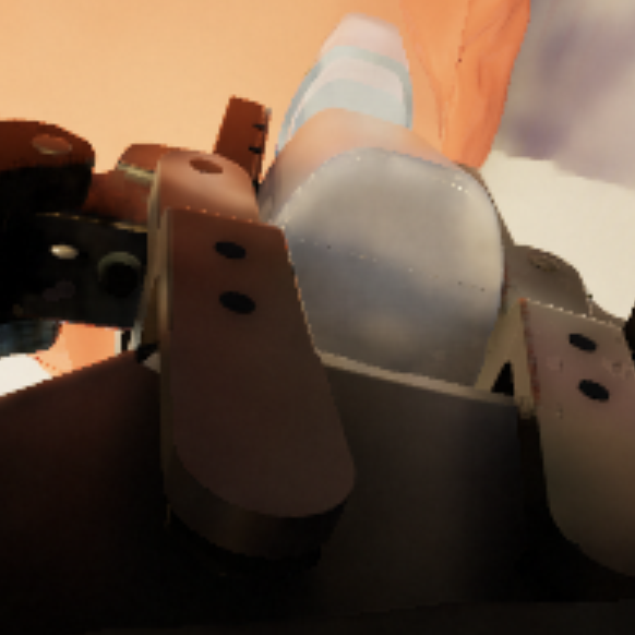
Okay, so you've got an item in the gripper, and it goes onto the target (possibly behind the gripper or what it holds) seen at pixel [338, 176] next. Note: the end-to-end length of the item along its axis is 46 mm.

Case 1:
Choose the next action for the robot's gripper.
Tilt the item's rear end 6° left and 8° to the far side, pivoting on its leading end. Shift the item 0.7 mm left. Then guide it straight on.
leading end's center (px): [333, 250]
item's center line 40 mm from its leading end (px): [357, 336]
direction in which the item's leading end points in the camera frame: [-0.10, -0.08, 0.99]
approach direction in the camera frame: [0.02, -0.20, 0.98]
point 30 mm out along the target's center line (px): [332, 227]
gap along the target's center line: 40.2 mm
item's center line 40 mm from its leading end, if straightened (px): [318, 372]
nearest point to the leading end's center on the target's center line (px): [329, 248]
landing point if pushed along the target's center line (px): [342, 177]
